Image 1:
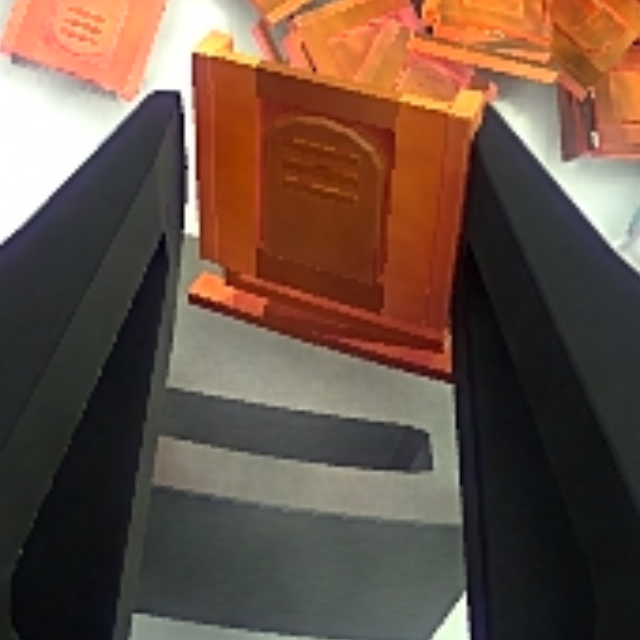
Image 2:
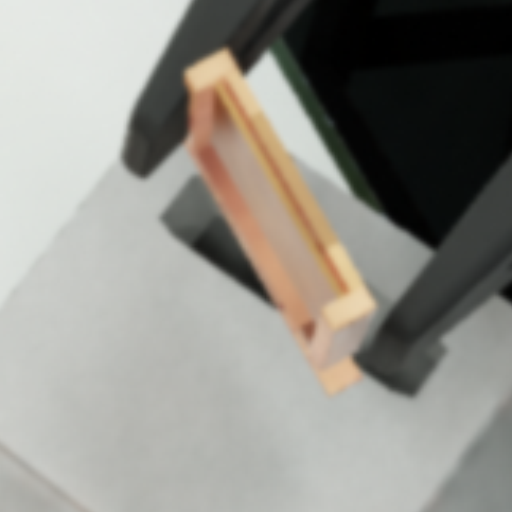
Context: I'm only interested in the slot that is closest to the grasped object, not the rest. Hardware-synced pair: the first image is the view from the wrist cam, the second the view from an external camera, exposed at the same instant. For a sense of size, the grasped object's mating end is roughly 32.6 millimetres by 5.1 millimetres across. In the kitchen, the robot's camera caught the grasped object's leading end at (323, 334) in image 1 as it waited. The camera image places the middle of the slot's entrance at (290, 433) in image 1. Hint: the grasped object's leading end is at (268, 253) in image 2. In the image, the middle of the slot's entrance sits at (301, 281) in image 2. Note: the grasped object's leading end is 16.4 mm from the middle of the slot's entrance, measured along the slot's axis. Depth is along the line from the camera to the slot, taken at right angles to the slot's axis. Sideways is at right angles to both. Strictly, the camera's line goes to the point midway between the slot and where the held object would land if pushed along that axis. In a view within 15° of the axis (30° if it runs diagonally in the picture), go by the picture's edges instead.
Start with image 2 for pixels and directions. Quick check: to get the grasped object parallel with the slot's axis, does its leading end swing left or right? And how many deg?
right, 6°
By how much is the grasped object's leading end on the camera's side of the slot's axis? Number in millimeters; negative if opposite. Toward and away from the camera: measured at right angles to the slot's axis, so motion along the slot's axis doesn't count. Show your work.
Image 2: leading end at (268, 253), slot at (301, 281)
Image 1: leading end at (323, 334), slot at (290, 433)
Let g be the gap along the axis, d the offset away from image 2's camera, and s the offset to the right in image 2
s ≈ -2.0 mm
In image 2 it looks 4.2 mm out along the axis: 0.32 g + 0.95 d + 0.01 s = 4.2
In image 1 it looks 12.2 mm out along the axis: 0.65 g - 0.17 d - 0.74 s = 12.2
Solving: g = 16.2 mm, d = -1.0 mm
Final answer: +1.0
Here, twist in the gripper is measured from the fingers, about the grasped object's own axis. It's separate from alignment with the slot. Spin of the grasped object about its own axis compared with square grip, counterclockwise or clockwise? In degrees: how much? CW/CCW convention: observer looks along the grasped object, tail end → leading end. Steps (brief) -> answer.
Across its leading end, its midline runs from (251, 263) to (284, 244)
Square in the fingers, that would run from (256, 268) to (279, 239)
So it's rolled about 22° clockwise
Final answer: clockwise, 22°
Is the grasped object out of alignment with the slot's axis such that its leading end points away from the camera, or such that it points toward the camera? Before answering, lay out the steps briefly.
Leading end at (268, 253)
30 mm back along its center line: (278, 199)
If it were straight, that would be at (222, 160)
The difference has a component of 56.7 px toward the camera
At about 9.69 px/mm, that's 56.7 / 9.69 = 5.9 mm
Its tail end leans asin(5.9 / 30) = 11° that way, so its leading end points away from the camera
Final answer: away
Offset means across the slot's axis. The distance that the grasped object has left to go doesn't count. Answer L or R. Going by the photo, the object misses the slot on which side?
L
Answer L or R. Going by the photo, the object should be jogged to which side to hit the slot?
R
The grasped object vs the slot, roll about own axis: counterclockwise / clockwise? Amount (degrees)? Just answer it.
clockwise, 23°
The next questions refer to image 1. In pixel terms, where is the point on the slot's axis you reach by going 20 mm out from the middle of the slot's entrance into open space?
(332, 327)
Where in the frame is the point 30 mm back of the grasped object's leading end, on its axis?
(331, 124)
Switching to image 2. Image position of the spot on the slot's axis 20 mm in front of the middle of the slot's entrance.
(275, 225)
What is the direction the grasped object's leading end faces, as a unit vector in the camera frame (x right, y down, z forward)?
[0.00, 0.31, 0.95]
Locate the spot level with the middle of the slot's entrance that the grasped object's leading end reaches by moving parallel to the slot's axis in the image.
(289, 298)
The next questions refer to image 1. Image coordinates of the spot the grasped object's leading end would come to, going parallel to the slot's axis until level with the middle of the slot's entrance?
(290, 419)
